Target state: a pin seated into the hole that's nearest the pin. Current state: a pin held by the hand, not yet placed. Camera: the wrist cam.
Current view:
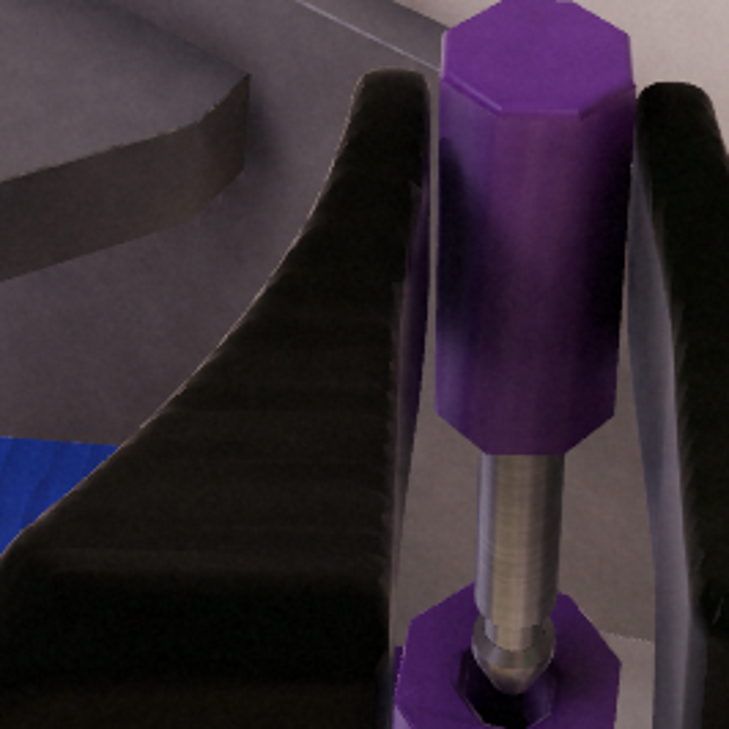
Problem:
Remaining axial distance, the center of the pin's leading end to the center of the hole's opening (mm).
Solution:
1.1 mm
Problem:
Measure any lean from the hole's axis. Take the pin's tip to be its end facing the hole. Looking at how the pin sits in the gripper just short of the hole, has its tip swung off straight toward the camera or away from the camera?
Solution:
Its tip has swung 2° toward the camera.
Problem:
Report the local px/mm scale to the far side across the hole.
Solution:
9.3
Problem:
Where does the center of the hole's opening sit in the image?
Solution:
(510, 682)
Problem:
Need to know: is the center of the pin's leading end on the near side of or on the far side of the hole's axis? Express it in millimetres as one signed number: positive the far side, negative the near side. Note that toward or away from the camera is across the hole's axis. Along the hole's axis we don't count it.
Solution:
-0.1
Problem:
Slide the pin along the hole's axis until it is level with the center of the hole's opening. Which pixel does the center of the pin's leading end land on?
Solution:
(510, 684)
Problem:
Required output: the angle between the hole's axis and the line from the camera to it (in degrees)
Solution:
35
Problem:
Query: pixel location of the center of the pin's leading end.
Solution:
(512, 677)
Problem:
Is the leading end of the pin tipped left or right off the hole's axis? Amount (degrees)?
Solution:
6° right
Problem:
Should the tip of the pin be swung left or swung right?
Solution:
It should be swung left.
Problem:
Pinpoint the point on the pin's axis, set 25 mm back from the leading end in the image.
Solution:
(519, 493)
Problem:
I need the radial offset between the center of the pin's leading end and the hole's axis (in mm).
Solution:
0.2
